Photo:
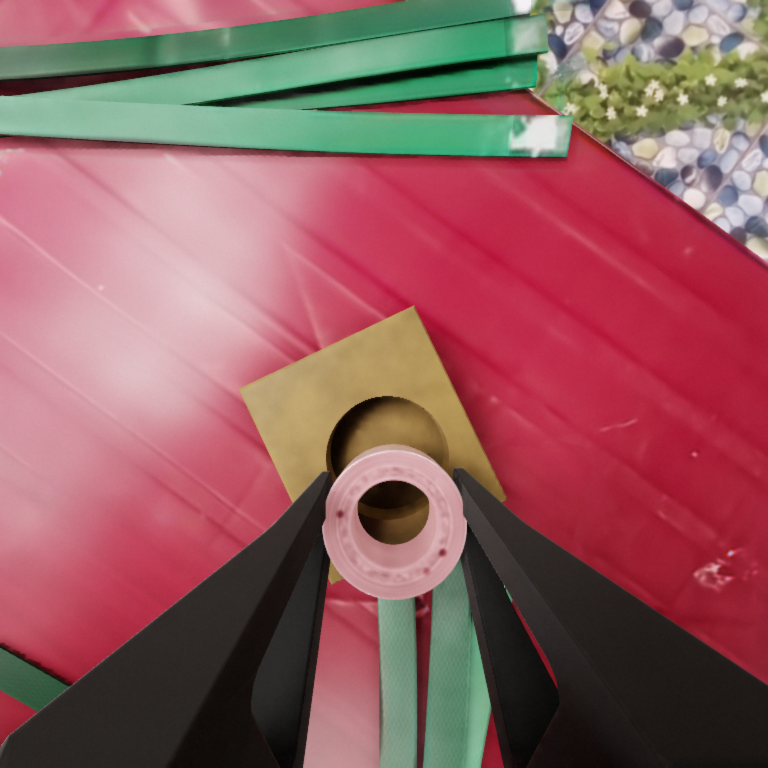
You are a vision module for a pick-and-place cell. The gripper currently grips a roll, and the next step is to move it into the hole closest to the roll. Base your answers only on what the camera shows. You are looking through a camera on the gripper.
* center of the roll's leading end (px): [393, 506]
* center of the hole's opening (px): [387, 457]
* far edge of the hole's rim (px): [393, 519]
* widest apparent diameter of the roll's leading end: 127 px
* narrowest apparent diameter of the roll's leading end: 123 px
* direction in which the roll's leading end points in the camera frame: [0.01, 0.08, 1.00]
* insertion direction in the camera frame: [-0.01, 0.01, 1.00]

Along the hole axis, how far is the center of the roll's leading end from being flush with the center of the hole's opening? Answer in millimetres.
Can't tell exactly when looking along the axis: probably 0 to 5 mm. A side view would settle it.
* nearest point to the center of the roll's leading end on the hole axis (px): [387, 459]
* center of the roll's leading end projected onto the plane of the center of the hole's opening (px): [393, 503]

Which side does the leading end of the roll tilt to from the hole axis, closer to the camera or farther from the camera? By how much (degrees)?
farther, 4°

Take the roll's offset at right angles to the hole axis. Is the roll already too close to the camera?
No

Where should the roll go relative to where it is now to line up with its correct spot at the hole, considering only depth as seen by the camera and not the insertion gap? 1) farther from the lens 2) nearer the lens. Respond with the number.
2

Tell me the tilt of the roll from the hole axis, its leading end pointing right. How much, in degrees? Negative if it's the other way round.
1

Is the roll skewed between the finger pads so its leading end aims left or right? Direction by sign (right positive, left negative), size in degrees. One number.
0
